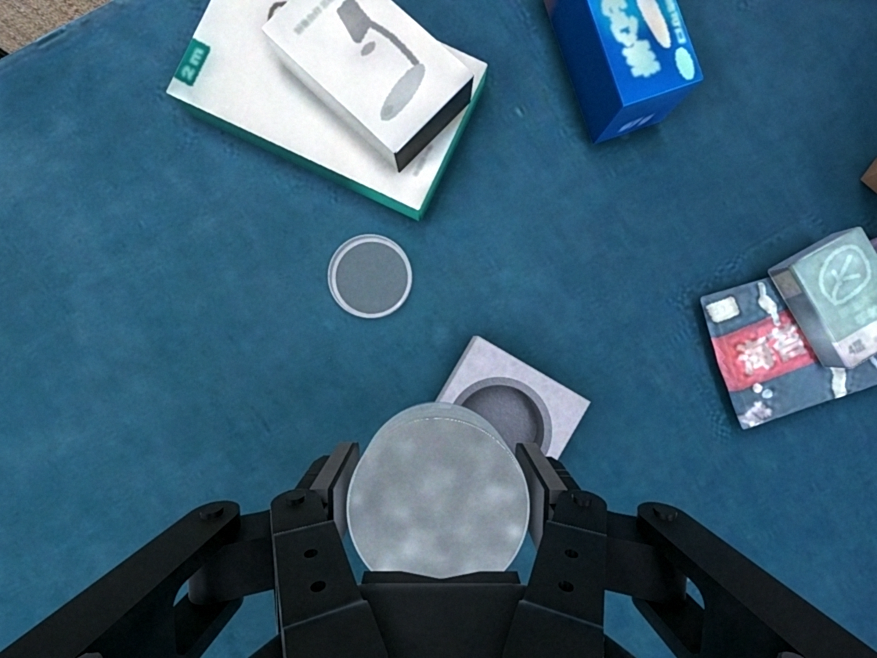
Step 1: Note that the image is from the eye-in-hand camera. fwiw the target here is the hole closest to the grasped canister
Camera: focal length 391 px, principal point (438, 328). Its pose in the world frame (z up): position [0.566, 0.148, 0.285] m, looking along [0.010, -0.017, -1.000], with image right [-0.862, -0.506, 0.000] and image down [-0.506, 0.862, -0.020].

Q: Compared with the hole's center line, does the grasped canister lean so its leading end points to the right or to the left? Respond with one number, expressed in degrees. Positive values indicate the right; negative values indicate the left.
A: -1

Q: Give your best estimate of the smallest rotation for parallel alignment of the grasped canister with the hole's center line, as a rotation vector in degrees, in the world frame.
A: [0, 1, 0]

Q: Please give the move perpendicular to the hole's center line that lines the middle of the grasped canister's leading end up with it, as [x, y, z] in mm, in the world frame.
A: [-36.9, -14.2, 0.0]

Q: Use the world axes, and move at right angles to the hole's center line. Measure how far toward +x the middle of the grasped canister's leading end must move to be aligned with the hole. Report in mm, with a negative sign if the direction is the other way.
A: -37

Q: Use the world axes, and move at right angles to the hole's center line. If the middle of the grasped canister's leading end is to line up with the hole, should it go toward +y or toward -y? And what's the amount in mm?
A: -y, 14 mm

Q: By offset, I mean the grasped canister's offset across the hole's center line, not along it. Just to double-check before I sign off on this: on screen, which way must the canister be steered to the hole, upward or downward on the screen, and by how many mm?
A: Downward, 6 mm

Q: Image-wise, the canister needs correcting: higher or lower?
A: Lower
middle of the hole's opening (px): (499, 430)
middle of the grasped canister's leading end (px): (437, 473)
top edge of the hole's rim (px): (498, 384)
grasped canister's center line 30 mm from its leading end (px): (438, 507)
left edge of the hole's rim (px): (453, 430)
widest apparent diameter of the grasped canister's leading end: 145 px
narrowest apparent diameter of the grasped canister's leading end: 143 px
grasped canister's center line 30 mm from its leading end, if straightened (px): (436, 507)
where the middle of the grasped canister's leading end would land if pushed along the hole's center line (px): (437, 420)
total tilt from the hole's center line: 1 deg
